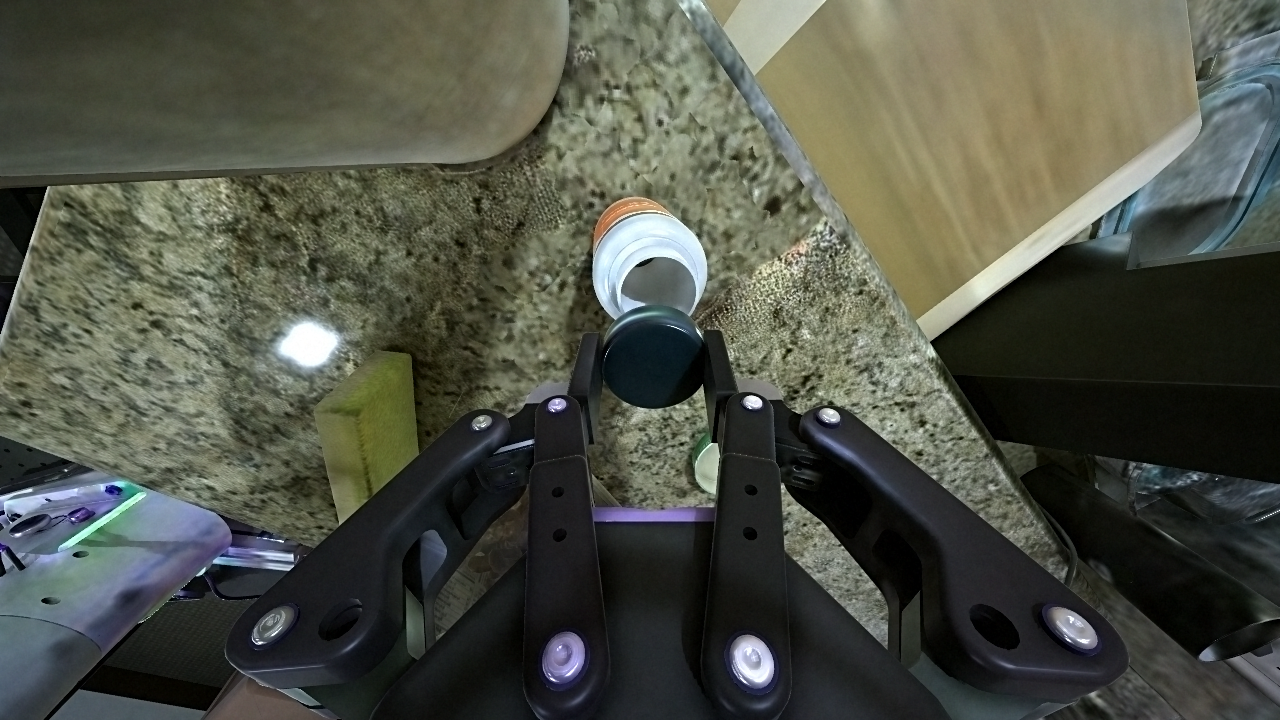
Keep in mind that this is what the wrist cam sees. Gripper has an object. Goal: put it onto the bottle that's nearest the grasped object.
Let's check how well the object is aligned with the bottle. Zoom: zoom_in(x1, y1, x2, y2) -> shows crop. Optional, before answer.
zoom_in(530, 210, 770, 450)
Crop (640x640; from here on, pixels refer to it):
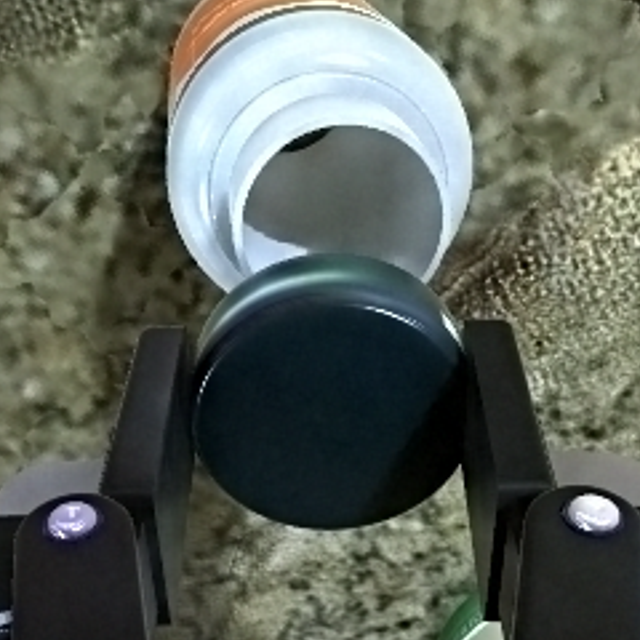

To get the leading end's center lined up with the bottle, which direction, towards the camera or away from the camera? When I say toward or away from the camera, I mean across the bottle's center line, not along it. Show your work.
Leading end at (329, 373), bottle at (342, 227)
Gap along the axis ≈ 5.1 mm
Pushed straight on, it lands at (325, 358)
Its miss has a component of 117.6 px away from the camera
Scale that way ≈ 6.17 px/mm
Offset = 117.6 / 6.17 = 19.1 mm
=> Towards

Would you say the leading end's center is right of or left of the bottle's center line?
Left

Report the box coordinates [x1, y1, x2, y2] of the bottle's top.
[232, 115, 451, 327]

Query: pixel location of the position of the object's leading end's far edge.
(367, 474)

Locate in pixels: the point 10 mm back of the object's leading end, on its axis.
(331, 412)

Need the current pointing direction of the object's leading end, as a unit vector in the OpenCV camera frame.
[-0.01, -0.56, 0.83]

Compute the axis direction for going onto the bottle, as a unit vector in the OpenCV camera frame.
[-0.10, -0.48, 0.87]
